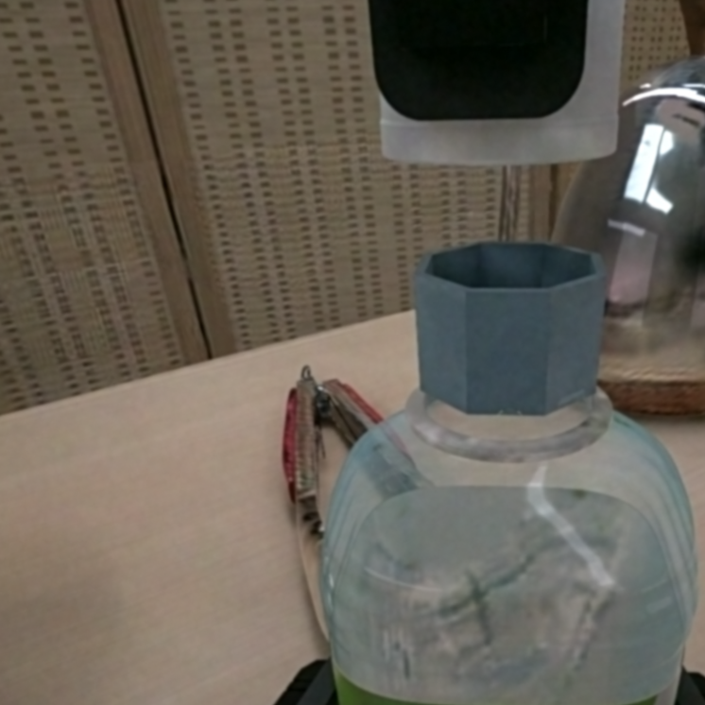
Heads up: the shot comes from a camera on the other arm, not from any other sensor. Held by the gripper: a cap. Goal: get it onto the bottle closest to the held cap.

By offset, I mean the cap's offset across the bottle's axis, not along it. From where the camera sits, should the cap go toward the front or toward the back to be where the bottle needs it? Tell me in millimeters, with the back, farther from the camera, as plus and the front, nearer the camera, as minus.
-9.1 mm
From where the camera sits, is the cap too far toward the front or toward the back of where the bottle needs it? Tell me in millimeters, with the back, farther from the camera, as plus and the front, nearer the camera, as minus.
+9.1 mm
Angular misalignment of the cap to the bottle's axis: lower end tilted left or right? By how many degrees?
0.1° right
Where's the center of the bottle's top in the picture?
(510, 263)
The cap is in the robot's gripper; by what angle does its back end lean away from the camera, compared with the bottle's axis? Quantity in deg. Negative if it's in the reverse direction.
1.6
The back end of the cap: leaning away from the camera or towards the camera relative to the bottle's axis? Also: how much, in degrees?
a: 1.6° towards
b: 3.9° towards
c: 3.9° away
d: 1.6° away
d
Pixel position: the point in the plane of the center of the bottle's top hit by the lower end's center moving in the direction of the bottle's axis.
(497, 247)
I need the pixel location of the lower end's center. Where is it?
(498, 152)
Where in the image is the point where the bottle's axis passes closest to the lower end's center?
(512, 161)
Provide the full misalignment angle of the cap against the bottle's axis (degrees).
1.6
